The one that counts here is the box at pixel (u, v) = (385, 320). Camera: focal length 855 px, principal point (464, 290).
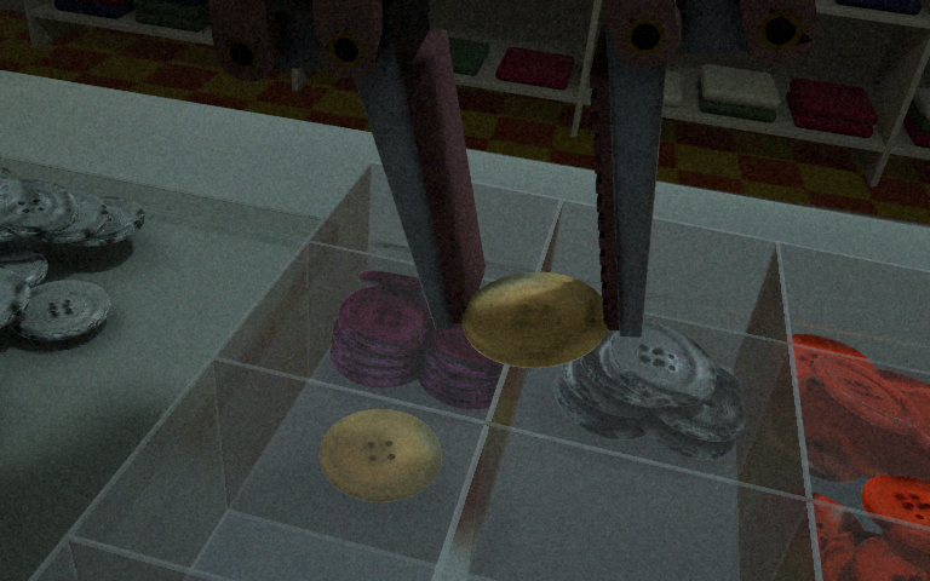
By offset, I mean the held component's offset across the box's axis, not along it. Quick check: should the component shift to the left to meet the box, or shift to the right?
It should shift to the left.
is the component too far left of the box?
no
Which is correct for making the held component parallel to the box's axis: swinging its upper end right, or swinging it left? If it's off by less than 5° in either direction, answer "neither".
right
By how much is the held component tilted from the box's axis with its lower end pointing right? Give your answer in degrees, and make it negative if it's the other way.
10
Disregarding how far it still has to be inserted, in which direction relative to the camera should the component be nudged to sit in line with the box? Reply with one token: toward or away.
away
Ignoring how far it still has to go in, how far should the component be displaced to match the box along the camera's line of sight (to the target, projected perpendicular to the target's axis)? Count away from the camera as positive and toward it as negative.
+5.7 mm
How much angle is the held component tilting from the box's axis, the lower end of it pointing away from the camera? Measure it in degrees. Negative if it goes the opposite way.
2
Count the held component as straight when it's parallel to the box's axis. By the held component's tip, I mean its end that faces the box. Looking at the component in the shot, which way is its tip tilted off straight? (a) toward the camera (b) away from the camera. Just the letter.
b
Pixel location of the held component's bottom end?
(535, 323)
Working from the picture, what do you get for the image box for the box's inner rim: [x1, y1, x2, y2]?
[215, 242, 530, 421]
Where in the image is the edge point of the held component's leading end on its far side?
(534, 282)
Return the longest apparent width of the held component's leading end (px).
144 px
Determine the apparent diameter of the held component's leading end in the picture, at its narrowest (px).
88 px
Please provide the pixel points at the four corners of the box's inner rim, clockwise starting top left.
(308, 242), (530, 289), (485, 421), (215, 356)
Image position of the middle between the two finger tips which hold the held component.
(541, 292)
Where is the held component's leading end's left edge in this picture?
(463, 325)
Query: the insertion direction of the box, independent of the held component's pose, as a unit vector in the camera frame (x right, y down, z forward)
[-0.09, 0.82, 0.56]
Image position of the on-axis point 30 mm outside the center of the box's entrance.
(391, 197)
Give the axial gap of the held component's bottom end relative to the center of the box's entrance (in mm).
7.6 mm
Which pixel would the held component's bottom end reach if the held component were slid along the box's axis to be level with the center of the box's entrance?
(530, 352)
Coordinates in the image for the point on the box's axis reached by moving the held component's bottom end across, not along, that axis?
(387, 291)
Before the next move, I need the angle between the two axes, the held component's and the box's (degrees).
10°
